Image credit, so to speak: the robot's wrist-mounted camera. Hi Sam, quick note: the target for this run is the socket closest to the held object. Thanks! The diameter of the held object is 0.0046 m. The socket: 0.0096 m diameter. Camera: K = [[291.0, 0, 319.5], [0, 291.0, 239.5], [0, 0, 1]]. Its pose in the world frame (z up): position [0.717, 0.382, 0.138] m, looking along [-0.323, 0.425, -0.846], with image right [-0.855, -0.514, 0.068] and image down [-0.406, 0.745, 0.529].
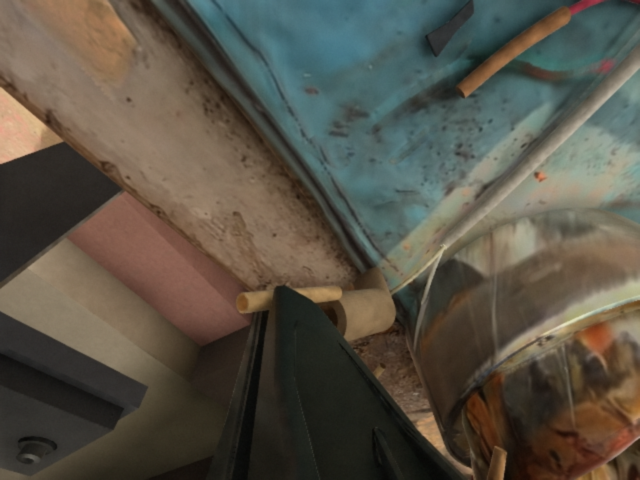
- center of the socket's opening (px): (326, 319)
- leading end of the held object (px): (336, 292)
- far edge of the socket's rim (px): (316, 320)
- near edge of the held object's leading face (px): (342, 291)
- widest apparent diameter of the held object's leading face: 14 px
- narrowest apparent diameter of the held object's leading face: 11 px
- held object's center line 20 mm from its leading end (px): (292, 297)
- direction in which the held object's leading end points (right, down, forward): [0.62, 0.08, 0.78]
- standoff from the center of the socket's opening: 2 mm
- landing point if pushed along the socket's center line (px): (339, 292)
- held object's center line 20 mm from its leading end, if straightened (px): (287, 297)
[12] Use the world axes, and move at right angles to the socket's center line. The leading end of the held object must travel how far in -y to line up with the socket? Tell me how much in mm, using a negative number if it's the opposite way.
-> -10
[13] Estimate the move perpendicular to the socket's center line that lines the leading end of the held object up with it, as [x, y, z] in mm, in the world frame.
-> [-1.4, 10.4, 2.2]
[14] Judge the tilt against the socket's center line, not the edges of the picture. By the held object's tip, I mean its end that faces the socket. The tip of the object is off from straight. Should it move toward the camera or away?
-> toward
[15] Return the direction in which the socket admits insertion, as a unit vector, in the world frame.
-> [-0.85, 0.00, -0.53]
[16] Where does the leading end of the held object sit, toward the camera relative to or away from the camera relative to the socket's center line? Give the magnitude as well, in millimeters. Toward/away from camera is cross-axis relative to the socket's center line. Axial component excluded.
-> toward, 7 mm
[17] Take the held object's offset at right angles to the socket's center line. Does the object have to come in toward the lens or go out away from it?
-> out
